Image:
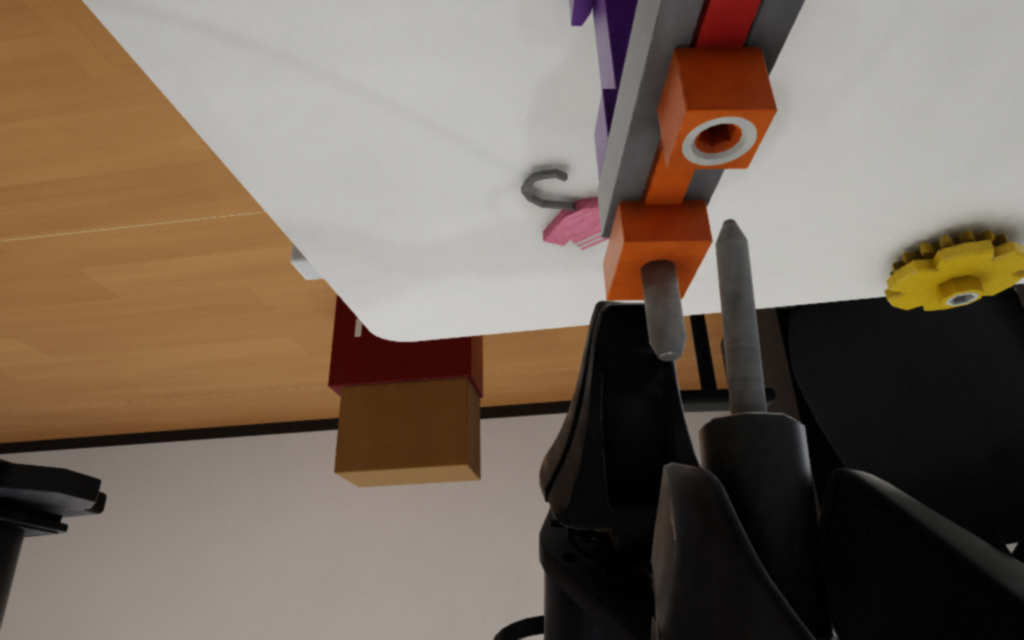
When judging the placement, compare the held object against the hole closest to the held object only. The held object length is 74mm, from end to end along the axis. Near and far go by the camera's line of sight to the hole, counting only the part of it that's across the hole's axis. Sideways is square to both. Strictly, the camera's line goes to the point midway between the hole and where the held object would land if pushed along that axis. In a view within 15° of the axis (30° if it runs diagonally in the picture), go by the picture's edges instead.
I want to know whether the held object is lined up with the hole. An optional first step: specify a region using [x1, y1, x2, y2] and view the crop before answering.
[540, 110, 900, 470]
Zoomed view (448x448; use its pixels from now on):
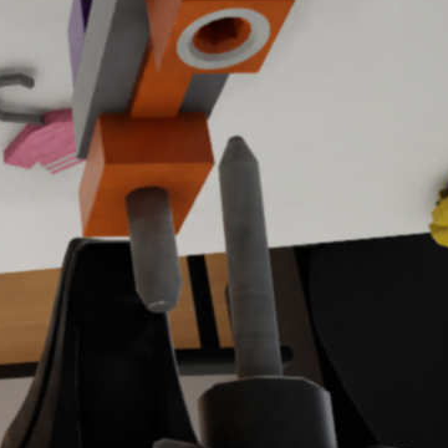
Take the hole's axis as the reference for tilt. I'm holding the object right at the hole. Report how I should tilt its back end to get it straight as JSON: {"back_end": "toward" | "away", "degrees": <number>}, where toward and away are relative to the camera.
{"back_end": "toward", "degrees": 2}
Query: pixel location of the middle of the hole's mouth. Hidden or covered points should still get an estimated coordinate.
(222, 40)
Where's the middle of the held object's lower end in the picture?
(235, 138)
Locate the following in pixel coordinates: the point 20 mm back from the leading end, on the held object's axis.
(247, 255)
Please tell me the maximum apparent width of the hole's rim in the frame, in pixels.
65
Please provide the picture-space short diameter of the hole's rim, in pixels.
38
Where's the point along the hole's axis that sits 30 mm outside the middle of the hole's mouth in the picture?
(254, 196)
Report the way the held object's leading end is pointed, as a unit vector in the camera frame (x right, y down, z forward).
[0.03, -0.93, 0.38]
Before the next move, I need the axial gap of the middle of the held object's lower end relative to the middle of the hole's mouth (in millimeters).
19.0
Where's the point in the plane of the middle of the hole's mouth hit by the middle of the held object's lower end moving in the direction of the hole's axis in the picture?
(216, 42)
